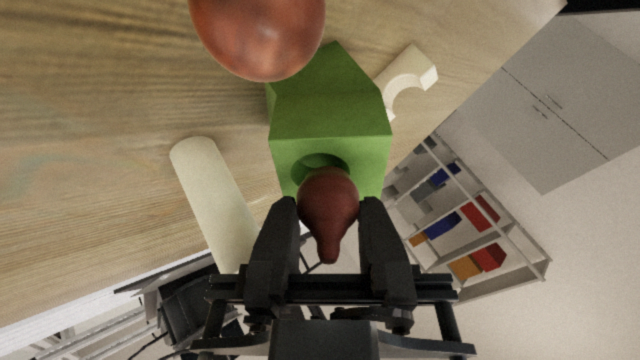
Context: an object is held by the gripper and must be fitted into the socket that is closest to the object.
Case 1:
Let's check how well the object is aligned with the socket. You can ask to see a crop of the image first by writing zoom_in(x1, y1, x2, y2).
zoom_in(240, 70, 440, 270)
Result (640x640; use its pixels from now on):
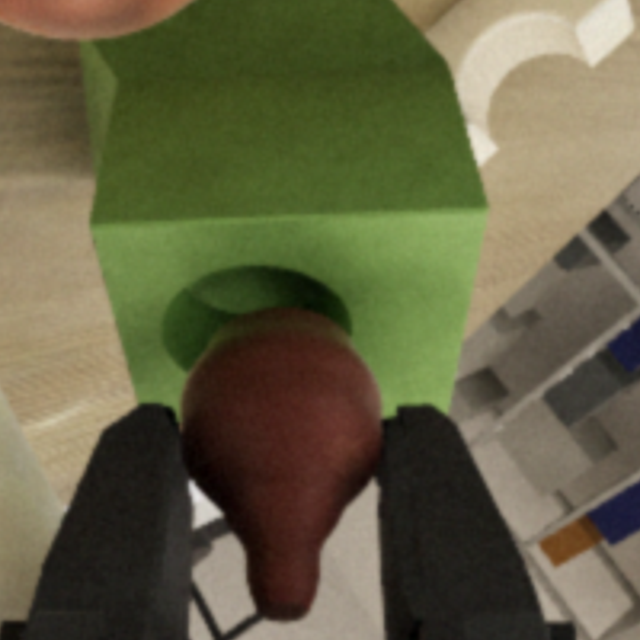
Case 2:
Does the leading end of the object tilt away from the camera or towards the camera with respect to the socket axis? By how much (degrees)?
1 degree away
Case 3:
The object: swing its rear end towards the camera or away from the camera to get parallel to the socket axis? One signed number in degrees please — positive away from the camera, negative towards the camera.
1
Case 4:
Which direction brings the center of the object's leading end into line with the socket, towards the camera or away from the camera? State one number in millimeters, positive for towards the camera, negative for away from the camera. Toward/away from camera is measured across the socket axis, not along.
0
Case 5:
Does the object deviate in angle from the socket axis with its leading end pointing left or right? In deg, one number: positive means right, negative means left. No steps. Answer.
0
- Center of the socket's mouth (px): (256, 334)
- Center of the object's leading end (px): (280, 359)
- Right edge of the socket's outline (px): (352, 333)
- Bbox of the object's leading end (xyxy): [203, 305, 357, 406]
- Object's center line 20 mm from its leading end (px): (281, 457)
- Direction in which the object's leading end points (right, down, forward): [0.01, -0.75, 0.66]
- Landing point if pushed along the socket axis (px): (279, 335)
